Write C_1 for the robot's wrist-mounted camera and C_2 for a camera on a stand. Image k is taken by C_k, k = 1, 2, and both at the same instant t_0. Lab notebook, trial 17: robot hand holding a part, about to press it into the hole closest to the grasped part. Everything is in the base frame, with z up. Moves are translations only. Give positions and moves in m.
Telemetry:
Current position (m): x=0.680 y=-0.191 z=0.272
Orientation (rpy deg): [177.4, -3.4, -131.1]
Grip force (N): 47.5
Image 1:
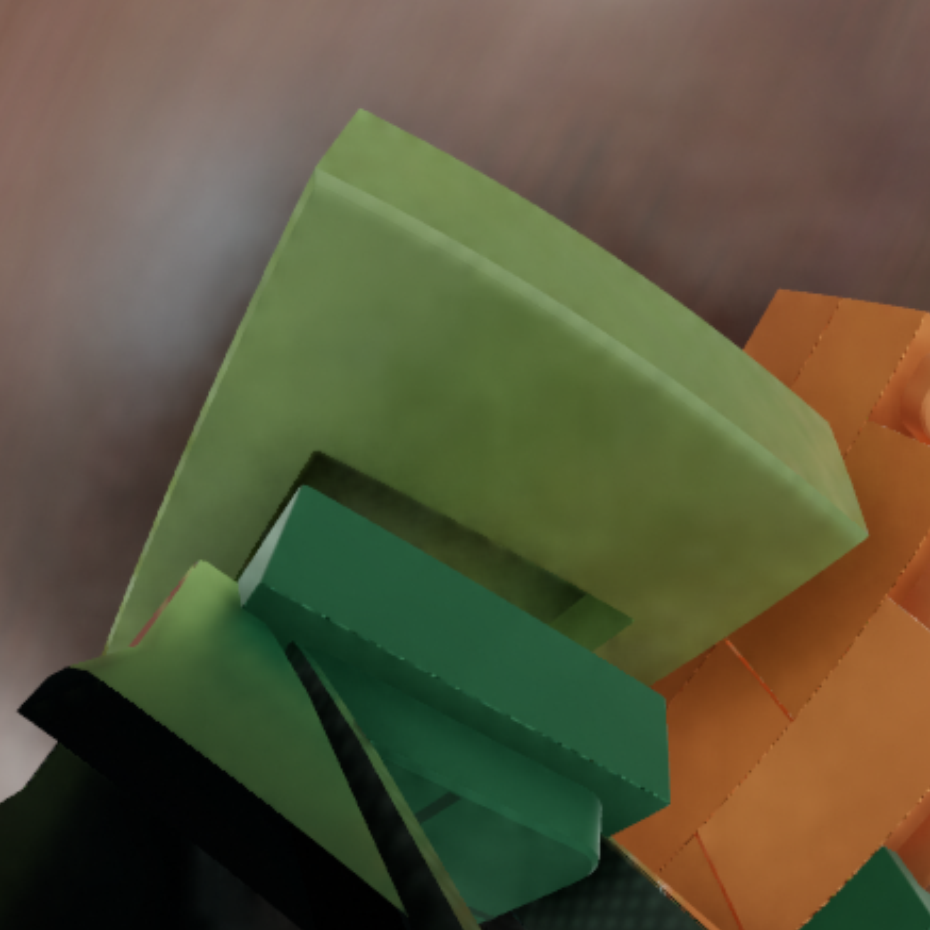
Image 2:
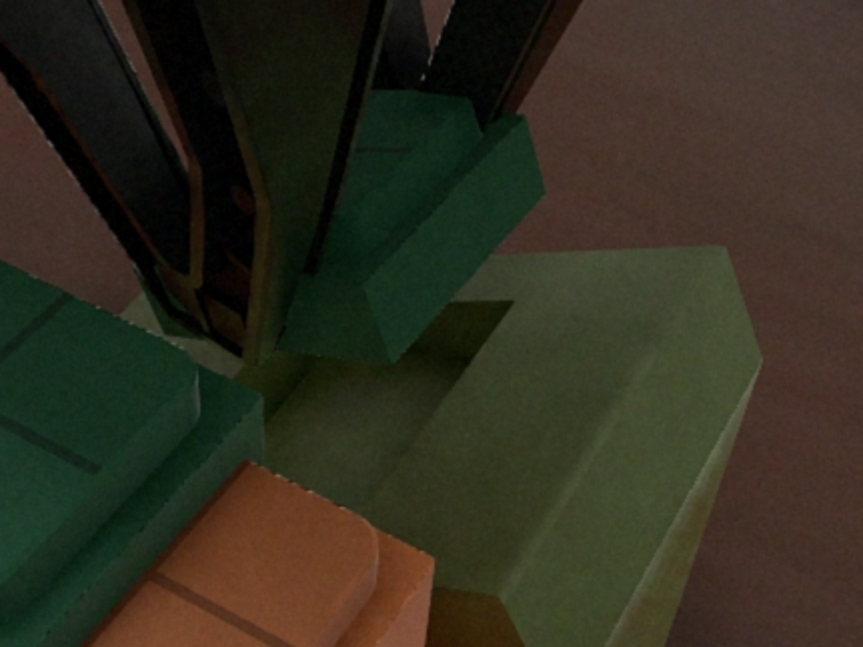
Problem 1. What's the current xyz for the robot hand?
x=0.680 y=-0.191 z=0.272

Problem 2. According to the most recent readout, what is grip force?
47.5 N
